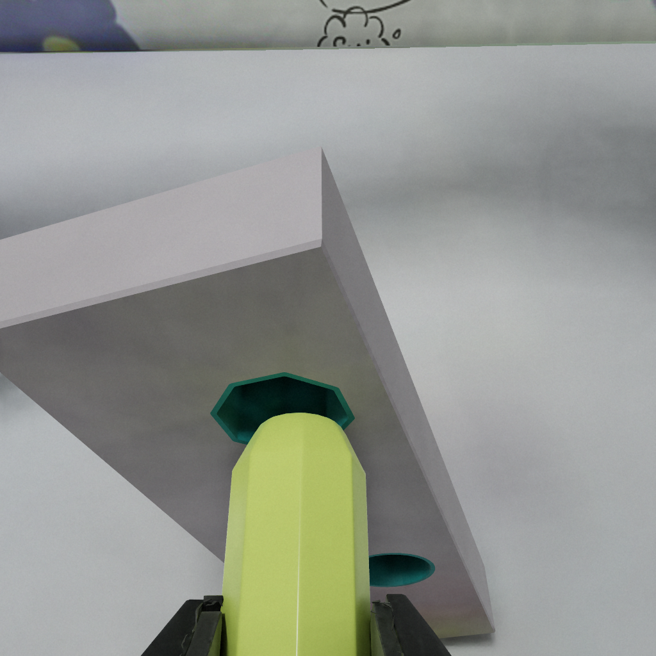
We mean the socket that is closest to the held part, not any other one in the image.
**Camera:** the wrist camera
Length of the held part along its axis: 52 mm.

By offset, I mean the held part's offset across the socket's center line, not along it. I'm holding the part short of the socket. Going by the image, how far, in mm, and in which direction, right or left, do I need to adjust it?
2.8 mm, left

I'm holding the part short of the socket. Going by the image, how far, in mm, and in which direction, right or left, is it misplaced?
2.8 mm, right

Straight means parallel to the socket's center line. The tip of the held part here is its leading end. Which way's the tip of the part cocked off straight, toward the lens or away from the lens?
Toward
